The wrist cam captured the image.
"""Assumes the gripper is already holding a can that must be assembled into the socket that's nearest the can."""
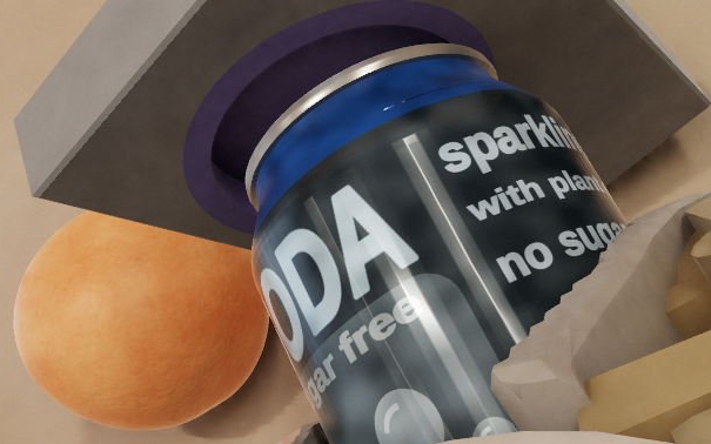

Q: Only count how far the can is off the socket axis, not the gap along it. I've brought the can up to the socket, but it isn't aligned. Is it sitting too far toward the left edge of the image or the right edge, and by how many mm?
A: The right edge, 4.6 mm

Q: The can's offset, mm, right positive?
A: 4.6 mm

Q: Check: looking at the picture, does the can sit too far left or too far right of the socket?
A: Too far right

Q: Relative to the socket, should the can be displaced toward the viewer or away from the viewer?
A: Away from the viewer

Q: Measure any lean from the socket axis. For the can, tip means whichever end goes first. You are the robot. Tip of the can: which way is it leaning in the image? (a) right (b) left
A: b

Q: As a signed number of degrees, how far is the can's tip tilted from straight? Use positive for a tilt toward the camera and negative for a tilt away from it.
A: +9°
